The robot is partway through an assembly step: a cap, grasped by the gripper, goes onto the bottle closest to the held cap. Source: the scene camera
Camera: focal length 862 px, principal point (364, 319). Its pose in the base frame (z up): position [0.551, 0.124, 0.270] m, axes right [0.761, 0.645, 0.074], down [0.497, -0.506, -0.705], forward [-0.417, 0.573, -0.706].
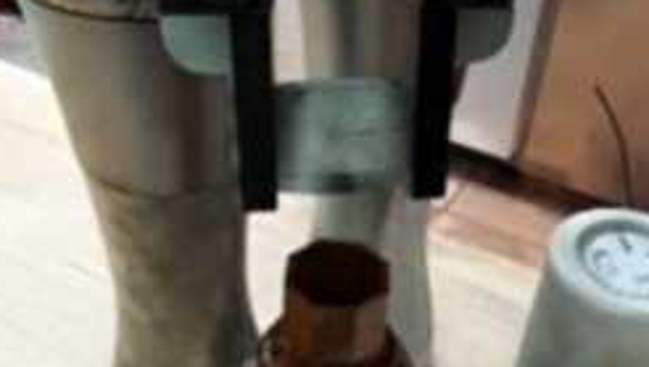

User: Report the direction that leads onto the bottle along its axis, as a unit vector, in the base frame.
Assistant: [0.00, 0.00, -1.00]
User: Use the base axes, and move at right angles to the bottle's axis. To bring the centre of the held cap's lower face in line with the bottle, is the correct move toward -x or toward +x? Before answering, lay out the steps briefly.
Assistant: Move to the right ≈ 0.9 mm, along [0.78, 0.63, 0.00]
Move away from the viewer ≈ -4.3 mm, along [-0.63, 0.78, 0.00]
x: 0.9 × 0.78 + -4.3 × -0.63 = 3.4 mm
Answer: +x
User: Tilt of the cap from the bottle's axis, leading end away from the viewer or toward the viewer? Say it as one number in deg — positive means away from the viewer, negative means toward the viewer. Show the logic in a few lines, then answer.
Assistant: If it were straight, the cap would be seen about 54° from end-on
It's seen about 82° from end-on
Its rear end leans 82 - 54 = 28° away from the viewer, so its leading end points toward the viewer
Answer: -28
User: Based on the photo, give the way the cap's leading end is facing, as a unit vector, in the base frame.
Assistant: [0.37, -0.30, -0.88]
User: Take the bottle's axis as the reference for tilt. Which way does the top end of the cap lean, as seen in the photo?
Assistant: Left
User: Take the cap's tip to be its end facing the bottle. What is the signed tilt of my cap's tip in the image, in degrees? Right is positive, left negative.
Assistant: 6°
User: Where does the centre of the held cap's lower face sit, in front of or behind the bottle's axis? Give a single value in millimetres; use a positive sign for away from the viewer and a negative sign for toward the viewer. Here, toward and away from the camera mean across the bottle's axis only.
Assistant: 4.3
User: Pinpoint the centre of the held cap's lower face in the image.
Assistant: (339, 184)
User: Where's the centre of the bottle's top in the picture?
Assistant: (337, 273)
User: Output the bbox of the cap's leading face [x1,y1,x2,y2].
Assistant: [266, 173, 411, 195]
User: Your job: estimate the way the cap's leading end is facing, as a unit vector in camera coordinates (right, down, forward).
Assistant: [0.02, 0.95, 0.30]
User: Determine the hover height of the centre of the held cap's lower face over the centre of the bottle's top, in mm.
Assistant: 20.6
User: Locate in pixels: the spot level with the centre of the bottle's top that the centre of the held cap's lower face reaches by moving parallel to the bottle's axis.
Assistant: (334, 259)
